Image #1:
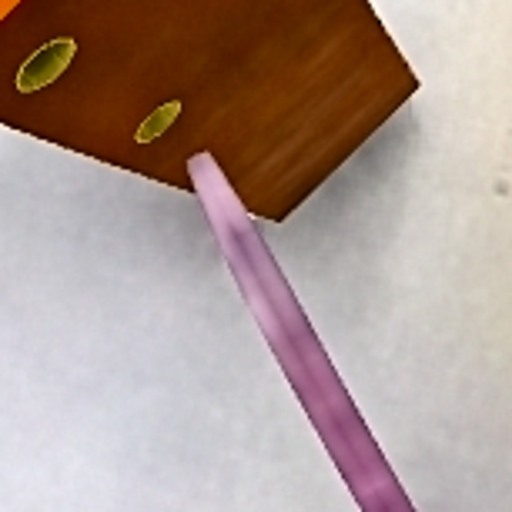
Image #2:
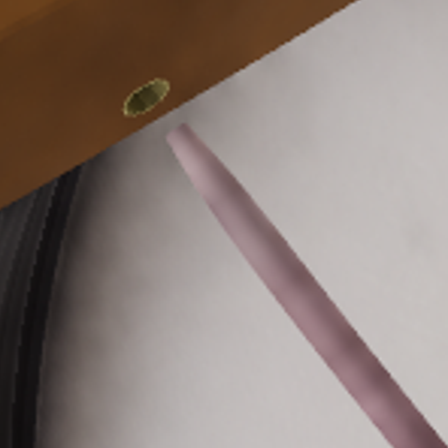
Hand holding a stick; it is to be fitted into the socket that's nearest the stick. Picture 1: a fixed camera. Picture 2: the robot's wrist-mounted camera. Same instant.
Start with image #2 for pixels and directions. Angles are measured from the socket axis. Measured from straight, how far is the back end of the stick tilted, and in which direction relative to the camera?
16°, away from the camera
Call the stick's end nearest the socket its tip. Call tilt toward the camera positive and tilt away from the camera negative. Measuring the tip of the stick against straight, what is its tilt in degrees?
+16°
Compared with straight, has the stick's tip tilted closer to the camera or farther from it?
Closer to the camera.
